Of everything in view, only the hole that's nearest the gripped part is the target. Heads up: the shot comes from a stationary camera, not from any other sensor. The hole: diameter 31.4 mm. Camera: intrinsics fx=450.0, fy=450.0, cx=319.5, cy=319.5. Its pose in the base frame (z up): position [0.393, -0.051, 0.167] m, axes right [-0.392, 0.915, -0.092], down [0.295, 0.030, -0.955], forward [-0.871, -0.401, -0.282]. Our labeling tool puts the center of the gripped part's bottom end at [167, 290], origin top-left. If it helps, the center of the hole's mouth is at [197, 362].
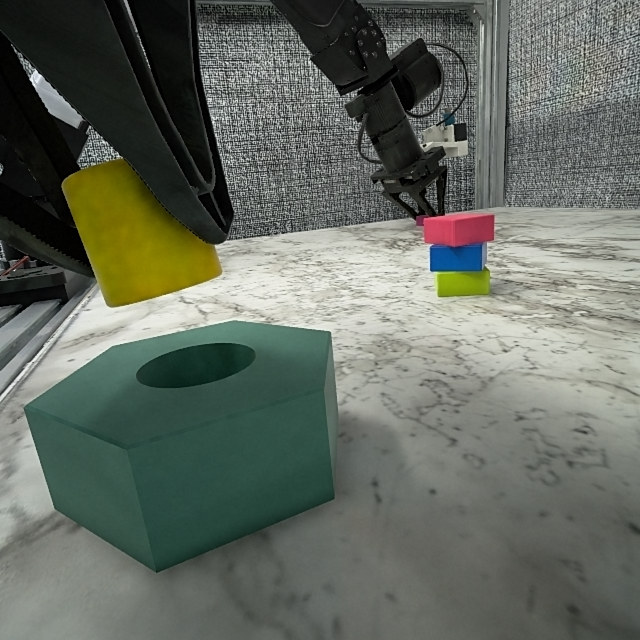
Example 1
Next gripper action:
Tilt the gripped part's rear end 8.1 degrees to the right and 7.0 degrees nearer to the camera, pivoting on its lower end. Shift the gripped part 4 mm to the right and 3 mm nearer to the camera. Then push it straight in.
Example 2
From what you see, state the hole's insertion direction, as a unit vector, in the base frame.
[0.00, 0.00, -1.00]
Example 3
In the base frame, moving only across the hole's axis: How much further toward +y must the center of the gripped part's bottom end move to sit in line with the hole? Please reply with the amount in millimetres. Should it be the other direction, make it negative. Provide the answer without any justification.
5
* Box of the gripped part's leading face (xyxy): [107, 274, 223, 309]
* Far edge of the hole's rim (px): [193, 345]
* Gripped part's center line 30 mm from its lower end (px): [127, 174]
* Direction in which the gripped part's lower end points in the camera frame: [0.26, 0.94, 0.21]
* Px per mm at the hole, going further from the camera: 1.2
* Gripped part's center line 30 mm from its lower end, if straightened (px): [144, 169]
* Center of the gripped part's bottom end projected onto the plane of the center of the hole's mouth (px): [181, 362]
